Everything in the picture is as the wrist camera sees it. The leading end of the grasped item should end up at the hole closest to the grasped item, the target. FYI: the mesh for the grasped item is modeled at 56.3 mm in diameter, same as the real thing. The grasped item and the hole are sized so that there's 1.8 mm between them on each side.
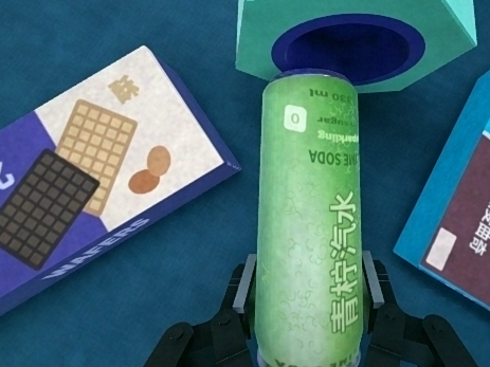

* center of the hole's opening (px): (346, 59)
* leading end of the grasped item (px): (310, 86)
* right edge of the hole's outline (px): (408, 58)
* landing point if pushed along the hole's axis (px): (310, 85)
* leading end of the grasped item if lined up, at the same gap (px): (346, 60)

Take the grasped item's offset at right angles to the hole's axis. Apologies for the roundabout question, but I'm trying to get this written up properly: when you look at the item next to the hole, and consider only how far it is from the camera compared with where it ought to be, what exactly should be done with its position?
Move it closer to the camera
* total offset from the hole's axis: 39 mm
